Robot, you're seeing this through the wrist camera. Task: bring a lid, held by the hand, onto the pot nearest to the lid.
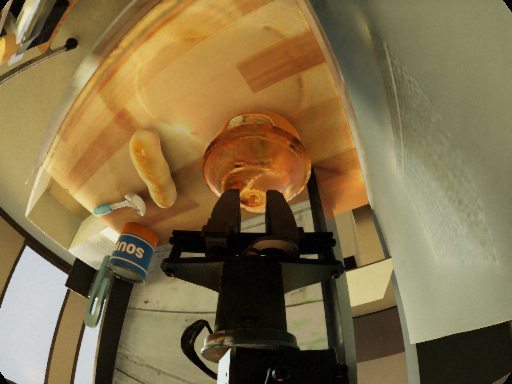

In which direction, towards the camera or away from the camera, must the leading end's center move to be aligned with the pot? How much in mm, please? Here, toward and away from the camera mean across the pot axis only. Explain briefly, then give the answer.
Leading end at (254, 175), pot at (256, 172)
Gap along the axis ≈ 4.9 mm
Pushed straight on, it lands at (254, 172)
Its miss has a component of 0.7 px towards the camera
Scale that way ≈ 0.94 px/mm
Offset = 0.7 / 0.94 = 0.7 mm
Final answer: Away, 0.7 mm
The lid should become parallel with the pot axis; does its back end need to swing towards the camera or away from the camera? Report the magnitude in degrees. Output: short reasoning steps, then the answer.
Leading end at (254, 175)
20 mm back along its center line: (254, 195)
If it were straight, that would be at (253, 193)
The difference has a component of 1.2 px away from the camera
At about 0.95 px/mm, that's 1.2 / 0.95 = 1.3 mm
Its back end leans asin(1.3 / 20) = 4° that way, so its leading end points towards the camera
Final answer: Towards, 4 degrees
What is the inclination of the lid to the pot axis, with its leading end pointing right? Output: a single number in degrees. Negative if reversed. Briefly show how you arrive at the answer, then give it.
Leading end at (254, 175)
20 mm back along its center line: (254, 195)
If it were straight, that would be at (253, 193)
The difference has a component of 0.8 px right
At about 1.36 px/mm, that's 0.8 / 1.36 = 0.6 mm
Its back end leans asin(0.6 / 20) = 2° that way, so its leading end points left
Final answer: -2
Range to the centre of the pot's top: 17.6 cm
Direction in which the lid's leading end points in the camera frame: [0.01, -0.75, 0.66]
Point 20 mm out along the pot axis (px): (255, 189)
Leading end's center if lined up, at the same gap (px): (256, 176)
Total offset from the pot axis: 1.5 mm
